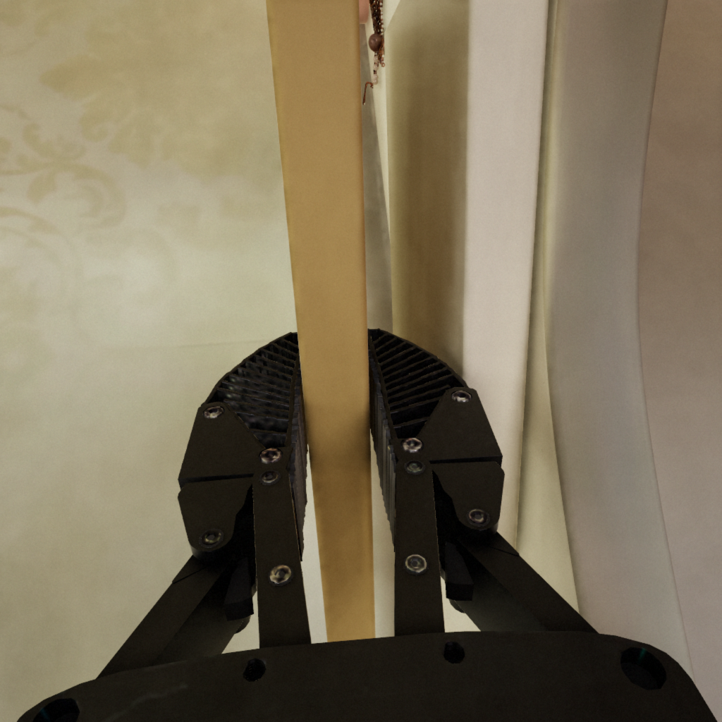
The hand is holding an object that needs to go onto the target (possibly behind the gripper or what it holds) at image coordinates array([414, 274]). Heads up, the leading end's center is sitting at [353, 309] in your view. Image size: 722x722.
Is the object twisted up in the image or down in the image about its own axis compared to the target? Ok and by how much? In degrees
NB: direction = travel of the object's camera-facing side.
down, 9°

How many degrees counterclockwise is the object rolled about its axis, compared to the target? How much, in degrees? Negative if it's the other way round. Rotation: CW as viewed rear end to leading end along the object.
-9

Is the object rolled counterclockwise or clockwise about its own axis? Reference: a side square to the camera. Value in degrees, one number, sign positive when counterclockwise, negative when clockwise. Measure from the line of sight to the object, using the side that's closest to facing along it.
-23

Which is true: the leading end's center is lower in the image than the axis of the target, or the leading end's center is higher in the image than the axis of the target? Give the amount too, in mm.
lower, 13.0 mm

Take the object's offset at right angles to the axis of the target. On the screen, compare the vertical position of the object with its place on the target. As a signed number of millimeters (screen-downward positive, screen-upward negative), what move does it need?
-13.0 mm

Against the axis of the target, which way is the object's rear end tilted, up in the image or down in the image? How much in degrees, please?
up, 1°

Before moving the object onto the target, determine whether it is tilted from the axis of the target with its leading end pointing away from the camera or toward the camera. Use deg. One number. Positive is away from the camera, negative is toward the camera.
-1

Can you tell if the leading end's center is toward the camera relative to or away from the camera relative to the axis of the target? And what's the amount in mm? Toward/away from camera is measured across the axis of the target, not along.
Hard to tell from this view: probably between 14.0 mm toward and 3.0 mm toward. I'd look again from closer, or from another side.

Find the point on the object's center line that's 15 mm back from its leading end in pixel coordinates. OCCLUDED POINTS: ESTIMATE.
[316, 311]

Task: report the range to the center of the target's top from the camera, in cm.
22.6 cm

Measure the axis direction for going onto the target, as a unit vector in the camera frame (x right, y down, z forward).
[1.00, -0.07, 0.06]

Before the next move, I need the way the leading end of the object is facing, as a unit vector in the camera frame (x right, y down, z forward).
[1.00, -0.06, 0.05]

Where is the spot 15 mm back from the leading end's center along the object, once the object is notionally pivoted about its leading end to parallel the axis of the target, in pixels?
[316, 312]

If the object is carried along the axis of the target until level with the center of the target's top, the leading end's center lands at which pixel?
[420, 305]

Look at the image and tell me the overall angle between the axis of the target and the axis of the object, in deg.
1°
